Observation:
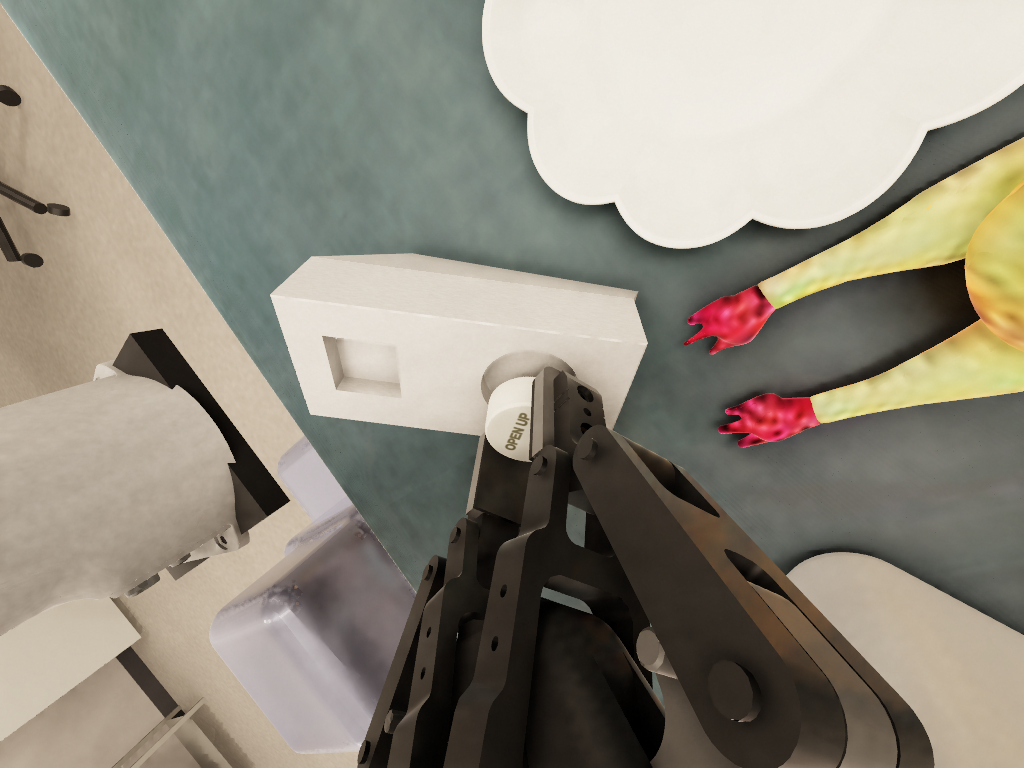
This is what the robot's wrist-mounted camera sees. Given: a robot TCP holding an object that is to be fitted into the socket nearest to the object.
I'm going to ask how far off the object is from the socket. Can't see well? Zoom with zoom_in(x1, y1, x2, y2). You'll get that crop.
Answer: zoom_in(410, 300, 600, 490)
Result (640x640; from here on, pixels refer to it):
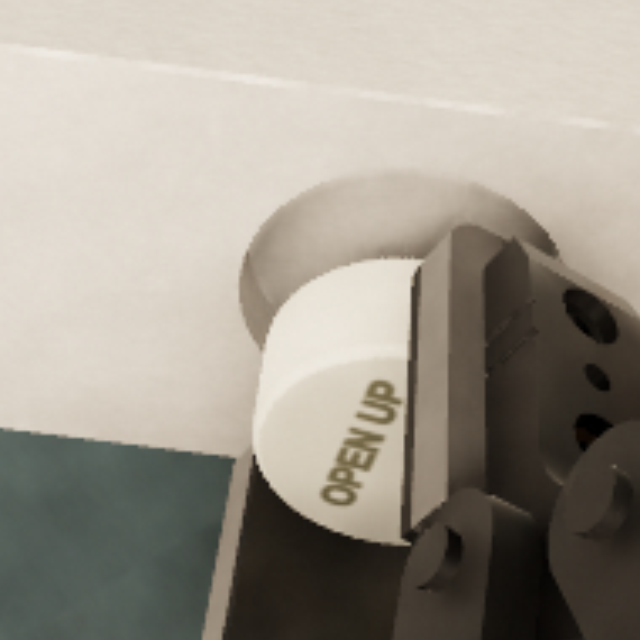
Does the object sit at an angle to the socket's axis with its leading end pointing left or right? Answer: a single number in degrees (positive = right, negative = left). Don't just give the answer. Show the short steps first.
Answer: Leading end at [404, 364]
10 mm back along its center line: [399, 429]
If it were straight, that would be at [400, 429]
The difference has a component of 1.6 px left
At about 9.33 px/mm, that's 1.6 / 9.33 = 0.2 mm
Its rear end leans asin(0.2 / 10) = 1° that way, so its leading end points right
=> +1
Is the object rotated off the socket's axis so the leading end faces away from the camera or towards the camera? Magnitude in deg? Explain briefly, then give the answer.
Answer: If it were straight, the object would be seen about 45° from end-on
It's seen about 45° from end-on
Its rear end leans 45 - 45 = 0°
=> 0°
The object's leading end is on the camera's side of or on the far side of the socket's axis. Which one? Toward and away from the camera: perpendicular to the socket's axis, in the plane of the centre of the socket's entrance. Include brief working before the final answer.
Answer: Leading end at [404, 364], socket at [403, 302]
Gap along the axis ≈ 3.4 mm
Pushed straight in, it lands at [405, 343]
Its miss has a component of 40.5 px away from the camera
Scale that way ≈ 6.47 px/mm
Offset = 40.5 / 6.47 = 6.3 mm
=> far side
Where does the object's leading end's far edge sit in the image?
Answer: [399, 457]
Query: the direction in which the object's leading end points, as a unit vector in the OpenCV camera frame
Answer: [0.09, -0.66, 0.75]
